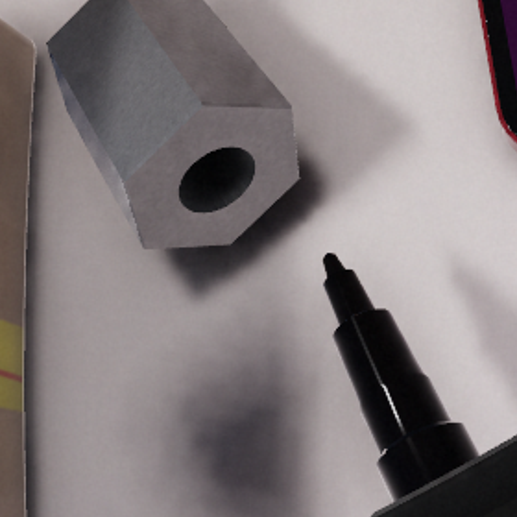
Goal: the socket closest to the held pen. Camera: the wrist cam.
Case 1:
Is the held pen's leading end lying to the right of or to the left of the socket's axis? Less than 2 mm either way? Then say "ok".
Right
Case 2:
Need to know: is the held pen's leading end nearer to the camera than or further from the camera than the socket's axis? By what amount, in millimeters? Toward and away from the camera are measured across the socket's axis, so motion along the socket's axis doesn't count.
Further, 5.6 mm
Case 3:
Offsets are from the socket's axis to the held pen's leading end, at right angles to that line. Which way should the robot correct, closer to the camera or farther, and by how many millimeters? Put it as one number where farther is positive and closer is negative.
-5.6 mm
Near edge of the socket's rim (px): [200, 157]
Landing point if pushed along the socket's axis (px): [264, 171]
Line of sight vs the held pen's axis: 60 degrees
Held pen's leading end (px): [326, 252]
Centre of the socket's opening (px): [217, 180]
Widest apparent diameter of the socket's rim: 85 px
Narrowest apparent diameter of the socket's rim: 55 px
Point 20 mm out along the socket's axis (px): [272, 258]
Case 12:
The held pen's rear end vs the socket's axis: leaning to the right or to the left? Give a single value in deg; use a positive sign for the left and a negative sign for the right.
+11
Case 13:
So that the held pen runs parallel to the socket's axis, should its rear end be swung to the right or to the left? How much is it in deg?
Right, 11 degrees
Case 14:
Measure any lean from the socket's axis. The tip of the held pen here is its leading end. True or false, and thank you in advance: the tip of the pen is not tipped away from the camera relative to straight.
True
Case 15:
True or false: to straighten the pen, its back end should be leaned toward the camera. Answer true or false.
true
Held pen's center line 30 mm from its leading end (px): [401, 407]
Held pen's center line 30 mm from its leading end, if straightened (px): [432, 385]
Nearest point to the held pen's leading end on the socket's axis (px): [277, 265]
